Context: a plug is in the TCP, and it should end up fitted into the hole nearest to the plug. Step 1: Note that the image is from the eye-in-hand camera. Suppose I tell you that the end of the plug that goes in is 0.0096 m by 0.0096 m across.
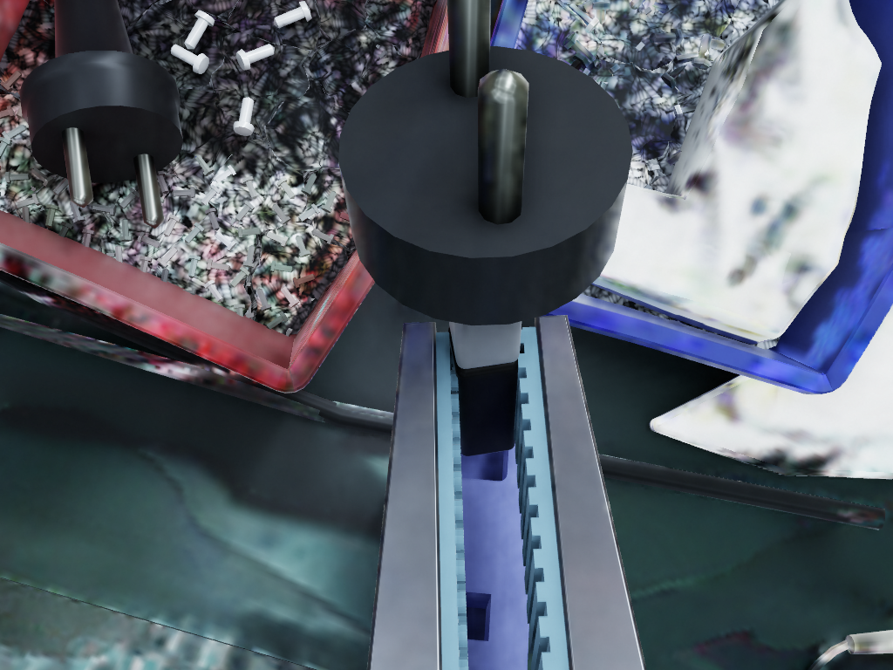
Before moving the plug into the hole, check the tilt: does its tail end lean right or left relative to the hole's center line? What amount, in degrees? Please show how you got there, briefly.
Leading end at (483, 430)
50 mm back along its center line: (484, 247)
If it were straight, that would be at (512, 276)
The difference has a component of 34.1 px left
At about 8.05 px/mm, that's 34.1 / 8.05 = 4.2 mm
Its tail end leans asin(4.2 / 50) = 5° that way, so its leading end points right
=> 5 degrees left

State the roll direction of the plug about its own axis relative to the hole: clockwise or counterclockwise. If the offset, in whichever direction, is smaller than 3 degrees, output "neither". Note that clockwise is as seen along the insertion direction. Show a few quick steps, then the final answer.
Across its leading end, its midline runs from (456, 434) to (511, 426)
Matched to the hole, that would run from (455, 429) to (511, 432)
So it's rolled about 13° counterclockwise
=> counterclockwise

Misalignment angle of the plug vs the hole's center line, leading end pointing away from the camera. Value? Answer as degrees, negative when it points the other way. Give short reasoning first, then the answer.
Leading end at (483, 430)
50 mm back along its center line: (484, 247)
If it were straight, that would be at (512, 276)
The difference has a component of 25.3 px farther from the camera
At about 6.75 px/mm, that's 25.3 / 6.75 = 3.7 mm
Its tail end leans asin(3.7 / 50) = 4° that way, so its leading end points closer to the camera
=> -4

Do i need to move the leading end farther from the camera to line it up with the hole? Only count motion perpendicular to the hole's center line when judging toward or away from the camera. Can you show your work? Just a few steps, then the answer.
Leading end at (483, 430), hole at (478, 450)
Gap along the axis ≈ 17.4 mm
Pushed straight in, it lands at (477, 465)
Its miss has a component of 14.9 px closer to the camera
Scale that way ≈ 4.97 px/mm
Offset = 14.9 / 4.97 = 3.0 mm
=> yes

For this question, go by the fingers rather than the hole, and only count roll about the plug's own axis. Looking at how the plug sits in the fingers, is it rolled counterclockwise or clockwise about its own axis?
counterclockwise

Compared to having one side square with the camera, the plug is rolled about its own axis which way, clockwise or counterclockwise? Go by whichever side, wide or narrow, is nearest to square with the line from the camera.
counterclockwise
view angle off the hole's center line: 21 degrees
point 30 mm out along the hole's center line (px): (491, 383)
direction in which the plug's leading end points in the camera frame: [0.03, 0.55, 0.83]
